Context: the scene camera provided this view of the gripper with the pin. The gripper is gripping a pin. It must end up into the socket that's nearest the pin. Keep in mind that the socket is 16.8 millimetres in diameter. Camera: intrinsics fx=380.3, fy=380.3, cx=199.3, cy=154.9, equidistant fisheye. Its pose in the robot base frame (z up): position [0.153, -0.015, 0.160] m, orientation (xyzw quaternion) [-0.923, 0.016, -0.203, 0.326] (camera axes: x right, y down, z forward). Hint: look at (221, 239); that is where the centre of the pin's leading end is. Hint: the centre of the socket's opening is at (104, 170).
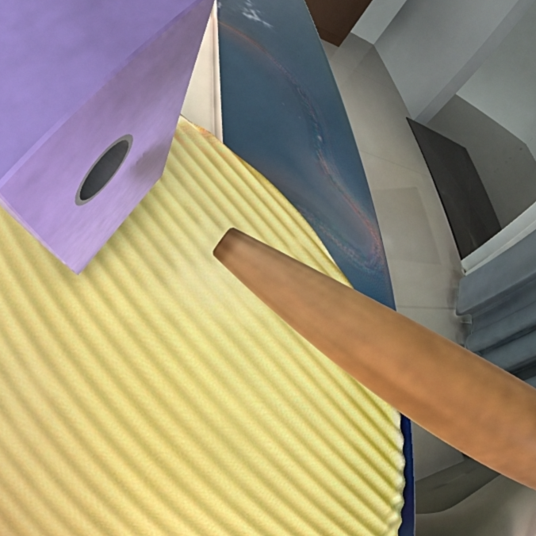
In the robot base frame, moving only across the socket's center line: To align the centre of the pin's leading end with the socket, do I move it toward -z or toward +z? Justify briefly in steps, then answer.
Move toward the bottom of the picture ≈ 3.6 mm, along [-0.53, -0.62, -0.58]
Move away from the viewer ≈ -6.0 mm, along [0.38, 0.44, -0.82]
z: 3.6 × -0.58 + -6.0 × -0.82 = 2.8 mm
Answer: +z
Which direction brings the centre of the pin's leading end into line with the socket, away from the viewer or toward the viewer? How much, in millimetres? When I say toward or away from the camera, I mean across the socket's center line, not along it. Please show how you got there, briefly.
Leading end at (221, 239), socket at (104, 170)
Gap along the axis ≈ 30.1 mm
Pushed straight in, it lands at (119, 162)
Its miss has a component of 6.7 px away from the viewer
Scale that way ≈ 1.12 px/mm
Offset = 6.7 / 1.12 = 6.0 mm
Answer: 6.0 mm toward
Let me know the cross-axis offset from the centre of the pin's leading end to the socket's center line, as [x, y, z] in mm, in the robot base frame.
[-4.2, -4.8, 2.8]
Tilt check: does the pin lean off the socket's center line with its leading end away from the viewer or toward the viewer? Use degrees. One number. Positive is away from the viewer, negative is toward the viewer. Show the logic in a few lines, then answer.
Leading end at (221, 239)
50 mm back along its center line: (387, 352)
If it were straight, that would be at (375, 347)
The difference has a component of 13.6 px toward the viewer
At about 2.08 px/mm, that's 13.6 / 2.08 = 6.5 mm
Its rear end leans asin(6.5 / 50) = 7° that way, so its leading end points away from the viewer
Answer: 7
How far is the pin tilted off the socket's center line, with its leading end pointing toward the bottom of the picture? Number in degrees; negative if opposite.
0
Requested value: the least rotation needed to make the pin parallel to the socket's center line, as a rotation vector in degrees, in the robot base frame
[4, 5, 4]
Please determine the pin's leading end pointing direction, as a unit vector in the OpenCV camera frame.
[-0.80, -0.56, 0.22]
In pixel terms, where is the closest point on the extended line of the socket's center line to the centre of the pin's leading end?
(213, 253)
